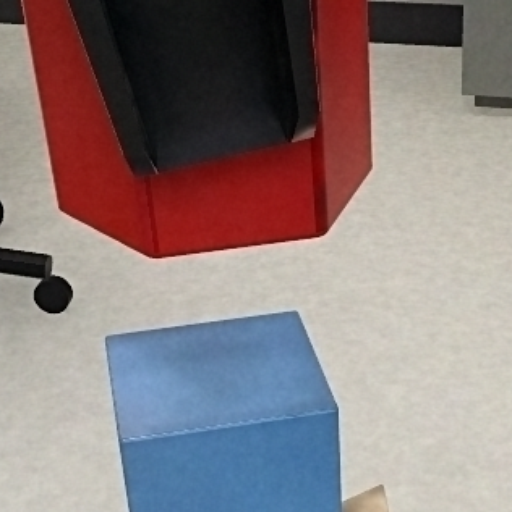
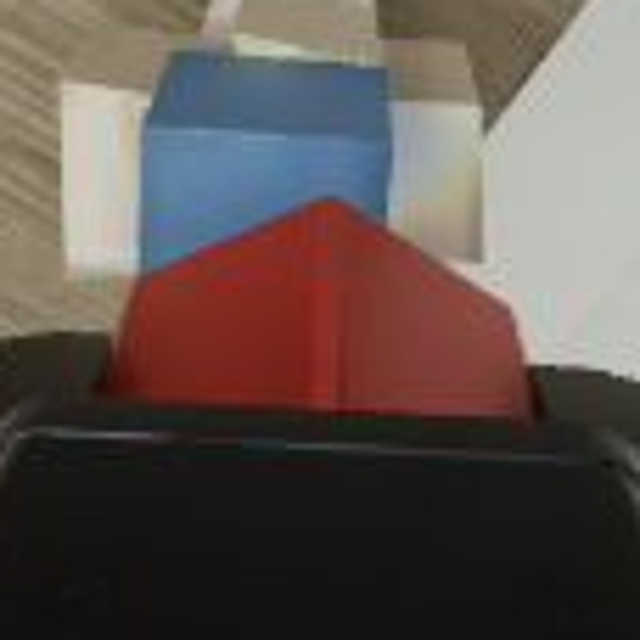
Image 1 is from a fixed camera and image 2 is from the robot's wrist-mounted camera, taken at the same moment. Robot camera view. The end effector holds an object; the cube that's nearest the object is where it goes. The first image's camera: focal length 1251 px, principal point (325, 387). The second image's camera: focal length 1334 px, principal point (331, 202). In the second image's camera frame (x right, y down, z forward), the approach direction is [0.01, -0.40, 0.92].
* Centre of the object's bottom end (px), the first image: (219, 191)
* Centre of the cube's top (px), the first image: (215, 369)
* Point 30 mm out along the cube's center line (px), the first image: (196, 177)
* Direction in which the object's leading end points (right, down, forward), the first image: [0.05, 0.85, 0.53]
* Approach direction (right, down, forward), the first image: [0.04, 0.85, 0.53]
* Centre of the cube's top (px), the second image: (259, 251)
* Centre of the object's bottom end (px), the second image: (314, 388)
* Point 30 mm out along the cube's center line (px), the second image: (242, 381)
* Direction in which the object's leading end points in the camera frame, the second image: [0.01, -0.39, 0.92]
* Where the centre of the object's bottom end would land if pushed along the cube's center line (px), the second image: (318, 282)
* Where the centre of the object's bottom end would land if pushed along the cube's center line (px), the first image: (232, 341)

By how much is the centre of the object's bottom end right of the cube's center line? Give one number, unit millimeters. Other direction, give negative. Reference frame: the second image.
+7.5

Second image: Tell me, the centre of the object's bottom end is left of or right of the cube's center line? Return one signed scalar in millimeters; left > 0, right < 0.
-7.5

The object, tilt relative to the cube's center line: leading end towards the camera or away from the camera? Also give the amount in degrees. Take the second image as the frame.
0.8 degrees away

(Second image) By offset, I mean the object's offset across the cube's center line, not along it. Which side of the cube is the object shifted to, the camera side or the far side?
The far side, 3.6 mm.

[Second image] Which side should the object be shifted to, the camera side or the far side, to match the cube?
The camera side, 3.6 mm.

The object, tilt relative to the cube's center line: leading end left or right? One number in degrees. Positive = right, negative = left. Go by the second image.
-0.2

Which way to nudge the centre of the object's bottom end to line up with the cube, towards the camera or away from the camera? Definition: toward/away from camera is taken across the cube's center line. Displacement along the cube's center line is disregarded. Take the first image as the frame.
Towards

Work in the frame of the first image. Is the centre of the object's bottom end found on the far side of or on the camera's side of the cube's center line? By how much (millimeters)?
7.8 mm to the far side
